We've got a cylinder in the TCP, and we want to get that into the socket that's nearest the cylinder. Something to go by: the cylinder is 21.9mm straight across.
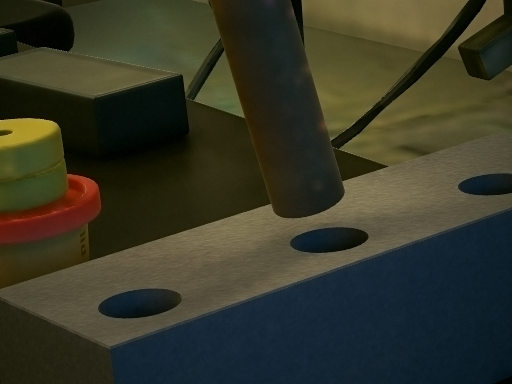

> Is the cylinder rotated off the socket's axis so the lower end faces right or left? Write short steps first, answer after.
Lower end at (308, 200)
50 mm back along its center line: (263, 46)
If it were straight, that would be at (292, 34)
The difference has a component of 29.2 px left
At about 3.5 px/mm, that's 29.2 / 3.5 = 8.3 mm
Its upper end leans asin(8.3 / 50) = 10° that way, so its lower end points right
=> Right

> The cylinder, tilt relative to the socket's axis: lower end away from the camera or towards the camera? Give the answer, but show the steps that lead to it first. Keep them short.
If it were straight, the cylinder would be seen about 73° from end-on
It's seen about 66° from end-on
Its upper end leans 73 - 66 = 7° towards the camera, so its lower end points away from the camera
=> Away

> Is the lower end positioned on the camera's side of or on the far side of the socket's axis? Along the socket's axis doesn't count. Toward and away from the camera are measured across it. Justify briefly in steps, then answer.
Lower end at (308, 200), socket at (329, 239)
Gap along the axis ≈ 10.8 mm
Pushed straight in, it lands at (312, 235)
Its miss has a component of 6.3 px away from the camera
Scale that way ≈ 1.05 px/mm
Offset = 6.3 / 1.05 = 6.0 mm
=> Far side
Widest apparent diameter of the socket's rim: 79 px
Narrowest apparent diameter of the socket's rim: 25 px
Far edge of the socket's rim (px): (327, 227)
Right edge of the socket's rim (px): (368, 235)
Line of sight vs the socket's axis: 72 deg
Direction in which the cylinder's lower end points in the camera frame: [0.27, 0.88, 0.40]
